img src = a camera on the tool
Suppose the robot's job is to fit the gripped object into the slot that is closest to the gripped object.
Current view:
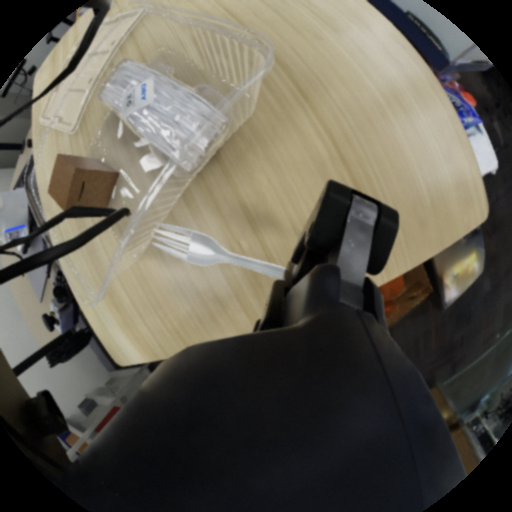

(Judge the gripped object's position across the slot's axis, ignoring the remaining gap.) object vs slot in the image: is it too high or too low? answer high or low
high

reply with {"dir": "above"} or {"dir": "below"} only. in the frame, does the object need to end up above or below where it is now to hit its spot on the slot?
{"dir": "below"}

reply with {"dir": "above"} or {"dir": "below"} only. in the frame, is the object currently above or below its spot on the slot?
{"dir": "above"}

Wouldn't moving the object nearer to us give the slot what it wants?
No

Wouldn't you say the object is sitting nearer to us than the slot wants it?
Yes

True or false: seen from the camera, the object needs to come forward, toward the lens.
False

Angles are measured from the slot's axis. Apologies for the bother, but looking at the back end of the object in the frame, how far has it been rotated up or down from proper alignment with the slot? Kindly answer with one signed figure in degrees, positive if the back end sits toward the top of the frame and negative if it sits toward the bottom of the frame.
+14°

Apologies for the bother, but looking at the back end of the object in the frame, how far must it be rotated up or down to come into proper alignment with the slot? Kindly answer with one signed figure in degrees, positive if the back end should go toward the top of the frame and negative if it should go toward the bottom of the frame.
-14°

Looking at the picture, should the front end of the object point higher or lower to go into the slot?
higher
